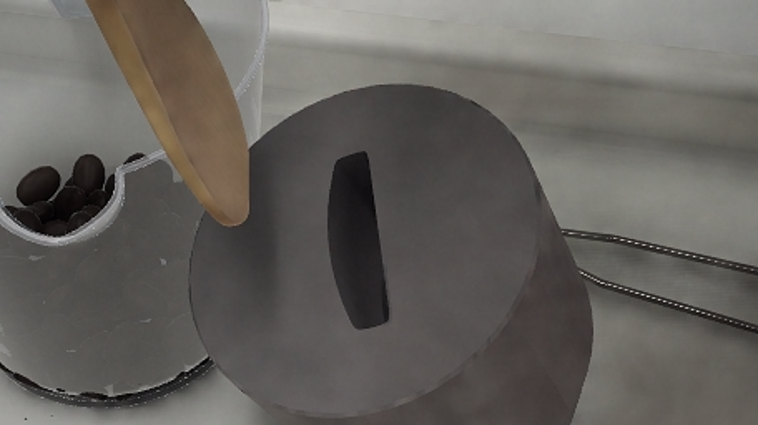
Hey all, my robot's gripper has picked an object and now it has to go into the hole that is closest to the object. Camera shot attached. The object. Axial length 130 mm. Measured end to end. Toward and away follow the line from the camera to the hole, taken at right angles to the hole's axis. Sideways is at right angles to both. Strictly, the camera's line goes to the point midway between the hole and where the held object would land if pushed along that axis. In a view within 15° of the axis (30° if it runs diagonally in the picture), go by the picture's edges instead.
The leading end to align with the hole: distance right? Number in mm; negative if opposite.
9
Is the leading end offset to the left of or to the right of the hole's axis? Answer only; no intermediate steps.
Left
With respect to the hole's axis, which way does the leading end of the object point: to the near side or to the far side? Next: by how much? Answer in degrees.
Near side, 5 degrees
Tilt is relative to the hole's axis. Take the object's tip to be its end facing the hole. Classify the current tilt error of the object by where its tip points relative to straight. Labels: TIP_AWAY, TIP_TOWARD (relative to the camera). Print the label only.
TIP_TOWARD
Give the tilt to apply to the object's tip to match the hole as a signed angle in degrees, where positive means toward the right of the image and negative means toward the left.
+5°
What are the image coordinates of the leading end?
(244, 187)
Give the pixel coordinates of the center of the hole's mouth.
(353, 239)
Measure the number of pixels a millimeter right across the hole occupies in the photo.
5.8
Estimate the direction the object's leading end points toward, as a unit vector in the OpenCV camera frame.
[0.37, 0.53, 0.76]
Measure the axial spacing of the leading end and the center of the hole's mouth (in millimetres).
28 mm
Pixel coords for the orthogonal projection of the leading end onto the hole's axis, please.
(290, 157)
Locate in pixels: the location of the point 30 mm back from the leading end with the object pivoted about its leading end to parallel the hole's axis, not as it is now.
(148, 76)
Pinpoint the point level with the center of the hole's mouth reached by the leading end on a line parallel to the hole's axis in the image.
(311, 266)
